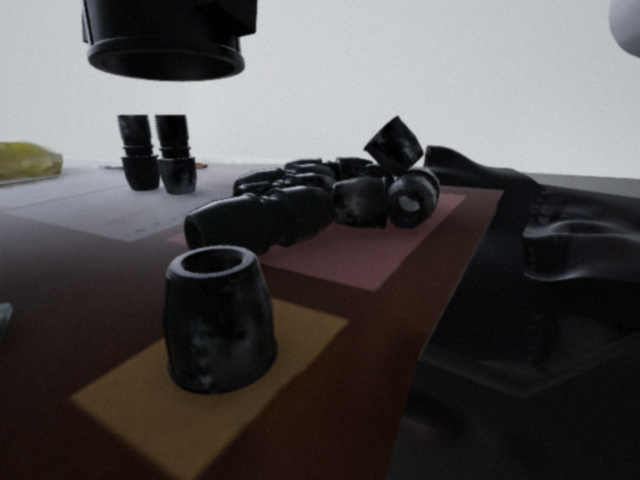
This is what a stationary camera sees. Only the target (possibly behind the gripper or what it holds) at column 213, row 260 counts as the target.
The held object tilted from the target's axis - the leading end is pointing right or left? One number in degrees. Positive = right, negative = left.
0
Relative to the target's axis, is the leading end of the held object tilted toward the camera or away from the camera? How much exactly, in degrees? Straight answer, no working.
Toward, 6°
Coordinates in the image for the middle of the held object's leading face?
(172, 68)
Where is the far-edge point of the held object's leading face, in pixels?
(175, 81)
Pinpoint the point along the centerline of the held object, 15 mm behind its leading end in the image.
(165, 16)
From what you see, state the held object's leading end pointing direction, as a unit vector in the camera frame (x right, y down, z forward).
[0.04, 0.97, 0.25]
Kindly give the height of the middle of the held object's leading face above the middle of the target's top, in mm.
68.7 mm
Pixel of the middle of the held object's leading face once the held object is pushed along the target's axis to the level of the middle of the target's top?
(199, 261)
